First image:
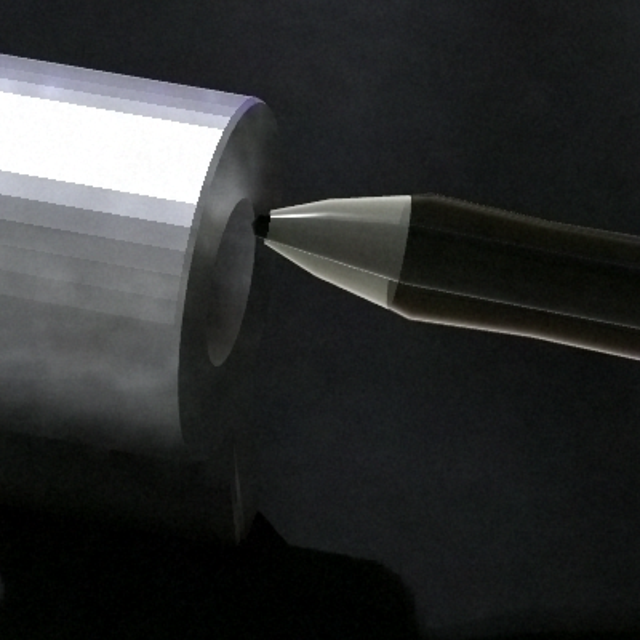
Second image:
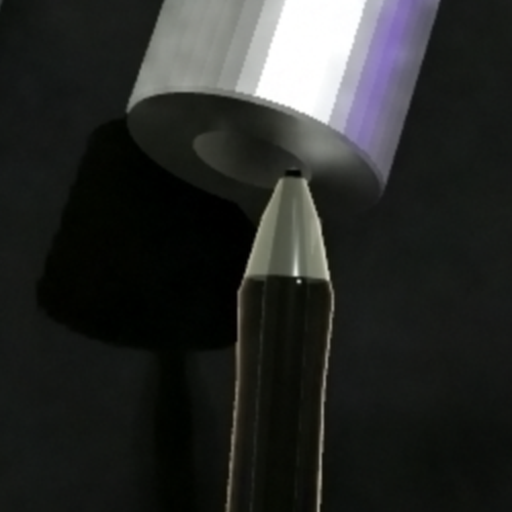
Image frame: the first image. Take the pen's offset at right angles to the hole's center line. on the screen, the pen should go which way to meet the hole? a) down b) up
a
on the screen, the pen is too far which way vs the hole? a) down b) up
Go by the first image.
b
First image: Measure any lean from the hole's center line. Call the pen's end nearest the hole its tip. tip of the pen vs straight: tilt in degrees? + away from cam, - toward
-17°
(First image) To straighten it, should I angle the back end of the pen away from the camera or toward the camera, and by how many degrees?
Toward the camera, 17 degrees
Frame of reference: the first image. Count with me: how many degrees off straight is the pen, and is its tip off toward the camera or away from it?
17 degrees, toward the camera.
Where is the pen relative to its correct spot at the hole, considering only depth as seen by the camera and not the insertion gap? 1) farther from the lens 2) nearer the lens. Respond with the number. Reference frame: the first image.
1
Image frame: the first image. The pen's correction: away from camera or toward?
Toward the camera.
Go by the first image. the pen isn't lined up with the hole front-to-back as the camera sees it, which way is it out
back, away from the camera
